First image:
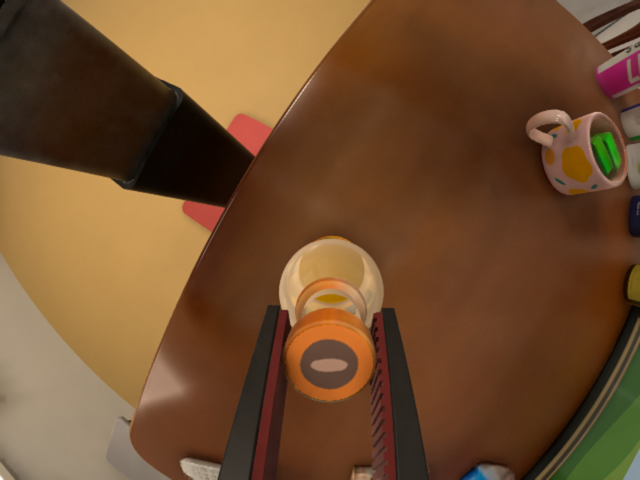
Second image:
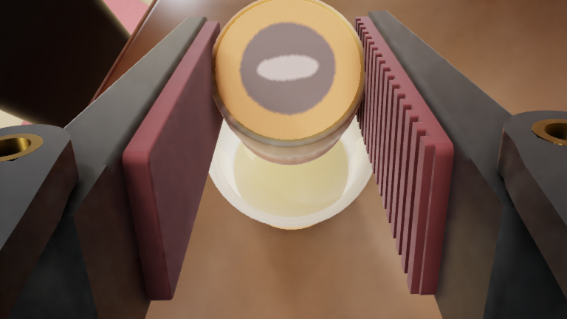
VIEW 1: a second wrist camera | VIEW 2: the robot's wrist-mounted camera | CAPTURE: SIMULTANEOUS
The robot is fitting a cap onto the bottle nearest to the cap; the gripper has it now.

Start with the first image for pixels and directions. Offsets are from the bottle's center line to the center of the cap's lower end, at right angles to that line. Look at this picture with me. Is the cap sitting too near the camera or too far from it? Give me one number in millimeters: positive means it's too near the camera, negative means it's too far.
-4.3 mm
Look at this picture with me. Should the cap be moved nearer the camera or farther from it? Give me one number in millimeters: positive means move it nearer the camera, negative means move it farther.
+4.3 mm
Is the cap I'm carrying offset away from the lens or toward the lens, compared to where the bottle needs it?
It's offset away from the lens.
